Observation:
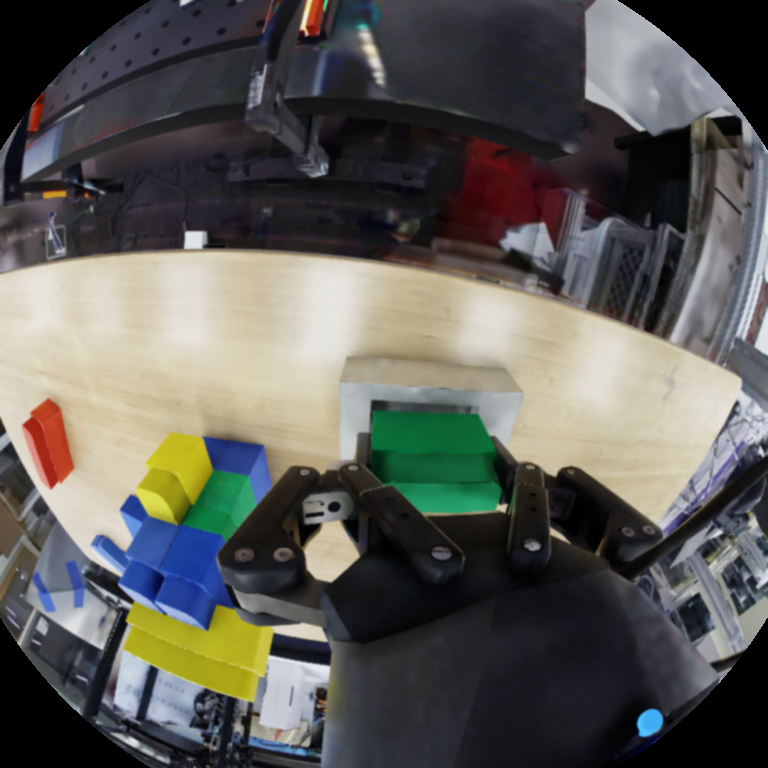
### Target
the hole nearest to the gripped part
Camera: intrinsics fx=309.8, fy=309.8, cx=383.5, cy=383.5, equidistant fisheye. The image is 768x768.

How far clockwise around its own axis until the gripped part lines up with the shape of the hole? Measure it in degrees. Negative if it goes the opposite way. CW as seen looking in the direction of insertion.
+1
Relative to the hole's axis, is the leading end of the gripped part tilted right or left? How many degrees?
left, 1 degree
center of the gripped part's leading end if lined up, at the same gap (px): (423, 432)
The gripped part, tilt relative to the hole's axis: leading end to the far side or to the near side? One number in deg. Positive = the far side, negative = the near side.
+3
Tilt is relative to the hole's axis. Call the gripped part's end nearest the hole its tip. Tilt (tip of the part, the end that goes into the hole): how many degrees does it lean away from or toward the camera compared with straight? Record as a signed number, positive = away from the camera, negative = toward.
3°
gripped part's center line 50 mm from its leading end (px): (435, 492)
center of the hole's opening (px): (423, 426)
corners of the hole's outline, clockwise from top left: (370, 399), (480, 406), (468, 449), (368, 445)
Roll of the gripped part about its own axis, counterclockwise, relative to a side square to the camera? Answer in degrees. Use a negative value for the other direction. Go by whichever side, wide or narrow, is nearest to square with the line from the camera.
-15
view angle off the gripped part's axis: 35 degrees
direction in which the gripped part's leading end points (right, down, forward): [0.01, -0.42, 0.91]
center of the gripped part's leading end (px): (424, 434)
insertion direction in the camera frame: [0.01, -0.46, 0.89]
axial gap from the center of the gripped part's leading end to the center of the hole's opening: 0.0056 m
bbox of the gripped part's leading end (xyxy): [371, 409, 479, 455]
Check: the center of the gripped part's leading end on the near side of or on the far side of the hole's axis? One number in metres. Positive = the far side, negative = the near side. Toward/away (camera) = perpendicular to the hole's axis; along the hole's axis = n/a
+0.0018
